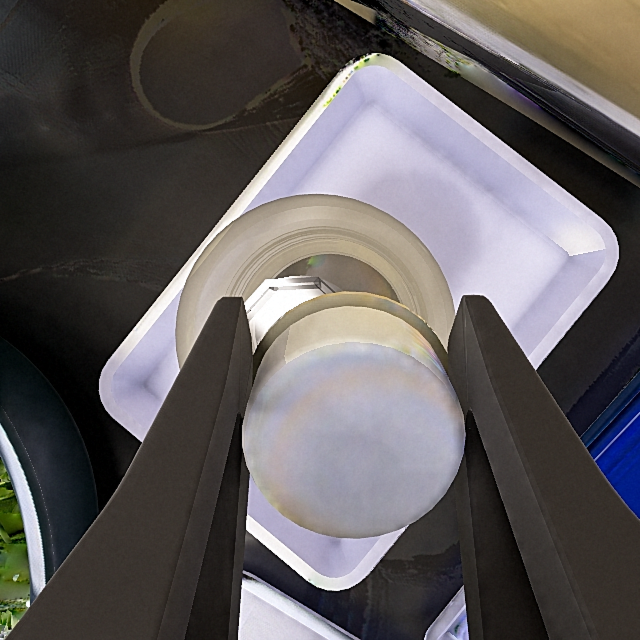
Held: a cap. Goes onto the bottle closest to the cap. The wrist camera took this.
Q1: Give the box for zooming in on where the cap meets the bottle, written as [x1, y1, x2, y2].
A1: [220, 200, 570, 550]
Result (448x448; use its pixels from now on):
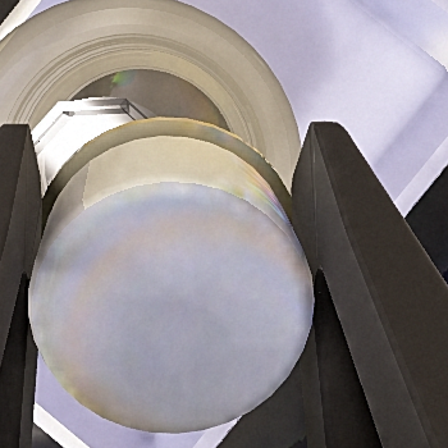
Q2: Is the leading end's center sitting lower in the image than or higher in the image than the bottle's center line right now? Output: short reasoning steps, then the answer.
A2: Leading end at [165, 245], bottle at [95, 182]
Gap along the axis ≈ 16.7 mm
Pushed straight on, it lands at [164, 232]
Its miss has a component of 50.4 px toward the bottom of the picture
Scale that way ≈ 6.9 px/mm
Offset = 50.4 / 6.9 = 7.3 mm
So: Lower
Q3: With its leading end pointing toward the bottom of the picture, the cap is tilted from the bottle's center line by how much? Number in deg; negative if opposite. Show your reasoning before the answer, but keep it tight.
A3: Leading end at [165, 245]
10 mm back along its center line: [168, 280]
If it were straight, that would be at [166, 255]
The difference has a component of 25.9 px toward the bottom of the picture
At about 8.98 px/mm, that's 25.9 / 8.98 = 2.9 mm
Its back end leans asin(2.9 / 10) = 17° that way, so its leading end points toward the top of the picture
So: -17
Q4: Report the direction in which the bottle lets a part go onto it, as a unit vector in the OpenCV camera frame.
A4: [0.04, 0.01, 1.00]
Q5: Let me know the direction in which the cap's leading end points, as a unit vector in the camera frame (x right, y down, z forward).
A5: [0.01, -0.28, 0.96]
